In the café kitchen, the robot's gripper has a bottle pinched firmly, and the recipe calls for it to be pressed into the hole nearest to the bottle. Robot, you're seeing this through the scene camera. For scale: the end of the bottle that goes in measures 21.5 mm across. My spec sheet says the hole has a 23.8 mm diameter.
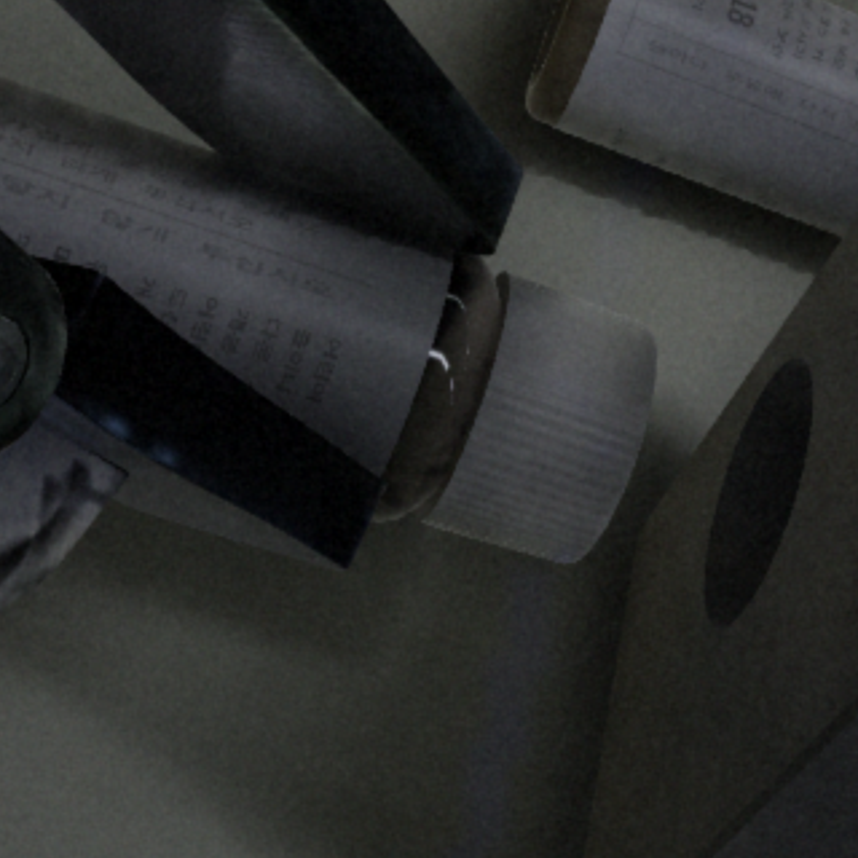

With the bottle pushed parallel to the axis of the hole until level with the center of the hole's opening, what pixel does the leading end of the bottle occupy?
(756, 490)

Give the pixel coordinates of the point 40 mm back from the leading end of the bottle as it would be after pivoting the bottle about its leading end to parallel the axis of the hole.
(138, 293)

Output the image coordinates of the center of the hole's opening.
(756, 490)

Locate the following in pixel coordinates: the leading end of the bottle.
(610, 444)

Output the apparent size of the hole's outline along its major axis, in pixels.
281 px

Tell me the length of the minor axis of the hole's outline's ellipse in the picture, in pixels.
74 px

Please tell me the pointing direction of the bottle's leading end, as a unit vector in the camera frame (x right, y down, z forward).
[0.90, 0.34, 0.27]

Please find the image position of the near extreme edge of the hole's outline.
(794, 502)

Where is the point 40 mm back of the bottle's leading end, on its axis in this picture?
(138, 289)

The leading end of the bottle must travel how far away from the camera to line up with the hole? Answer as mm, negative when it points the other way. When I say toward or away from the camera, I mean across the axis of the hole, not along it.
-0.1

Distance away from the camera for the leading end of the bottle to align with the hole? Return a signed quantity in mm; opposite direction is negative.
-0.1

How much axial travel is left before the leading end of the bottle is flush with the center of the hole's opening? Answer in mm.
13.3 mm
